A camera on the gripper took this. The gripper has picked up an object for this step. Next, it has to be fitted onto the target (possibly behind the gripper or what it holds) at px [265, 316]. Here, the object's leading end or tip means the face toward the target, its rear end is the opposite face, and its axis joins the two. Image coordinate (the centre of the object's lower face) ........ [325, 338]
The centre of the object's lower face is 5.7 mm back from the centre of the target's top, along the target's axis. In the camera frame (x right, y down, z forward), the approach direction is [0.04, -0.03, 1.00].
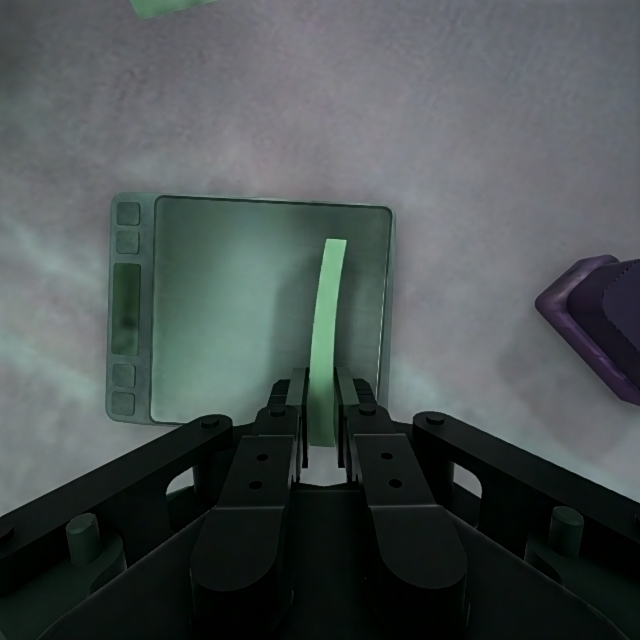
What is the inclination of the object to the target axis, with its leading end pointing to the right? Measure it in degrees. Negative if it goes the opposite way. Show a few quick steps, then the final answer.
Leading end at [325, 338]
10 mm back along its center line: [325, 341]
If it were straight, that would be at [324, 340]
The difference has a component of 1.1 px to the right
At about 2.6 px/mm, that's 1.1 / 2.6 = 0.4 mm
Its rear end leans asin(0.4 / 10) = 2° that way, so its leading end points to the left
Answer: -2

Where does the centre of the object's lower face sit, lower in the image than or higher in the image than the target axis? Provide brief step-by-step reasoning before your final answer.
Leading end at [325, 338], target at [265, 316]
Gap along the axis ≈ 5.7 mm
Pushed straight on, it lands at [325, 337]
Its miss has a component of 20.3 px toward the bottom of the picture
Scale that way ≈ 2.35 px/mm
Offset = 20.3 / 2.35 = 8.6 mm
Answer: lower

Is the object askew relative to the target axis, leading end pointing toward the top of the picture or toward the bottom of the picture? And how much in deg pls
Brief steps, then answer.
Leading end at [325, 338]
10 mm back along its center line: [325, 341]
If it were straight, that would be at [324, 340]
The difference has a component of 1.7 px toward the bottom of the picture
At about 2.6 px/mm, that's 1.7 / 2.6 = 0.7 mm
Its rear end leans asin(0.7 / 10) = 4° that way, so its leading end points toward the top of the picture
Answer: up, 4°
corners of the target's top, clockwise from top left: [153, 193], [393, 205], [378, 440], [142, 423]
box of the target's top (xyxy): [142, 193, 393, 440]
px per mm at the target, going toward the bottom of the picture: 2.3
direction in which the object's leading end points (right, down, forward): [-0.01, -0.09, 1.00]
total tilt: 5°
